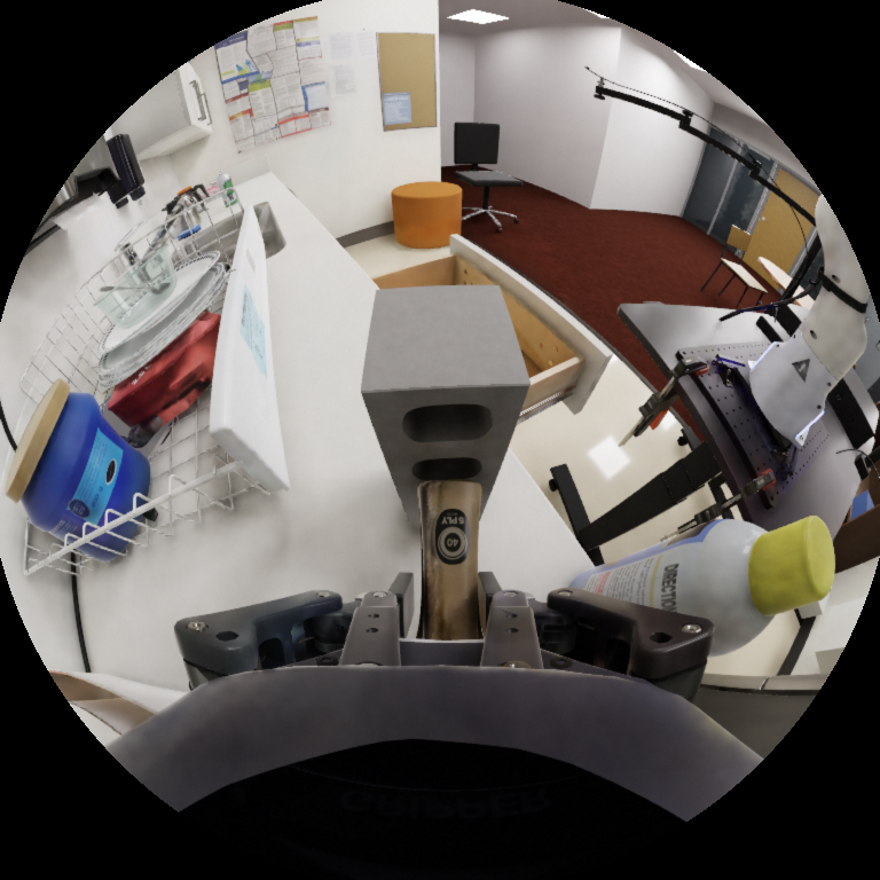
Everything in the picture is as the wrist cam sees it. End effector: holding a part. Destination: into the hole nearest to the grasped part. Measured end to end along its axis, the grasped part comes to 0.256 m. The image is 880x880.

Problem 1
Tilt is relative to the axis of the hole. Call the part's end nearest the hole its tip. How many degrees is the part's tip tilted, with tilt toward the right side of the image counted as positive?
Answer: 4.3°
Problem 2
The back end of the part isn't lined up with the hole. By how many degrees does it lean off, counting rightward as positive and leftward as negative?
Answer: -4.3°
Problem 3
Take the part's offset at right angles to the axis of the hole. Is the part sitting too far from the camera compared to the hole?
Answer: Yes
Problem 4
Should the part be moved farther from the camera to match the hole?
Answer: No
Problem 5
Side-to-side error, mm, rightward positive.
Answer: 0.9 mm
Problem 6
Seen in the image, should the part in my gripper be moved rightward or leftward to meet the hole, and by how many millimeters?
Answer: Leftward, 0.9 mm
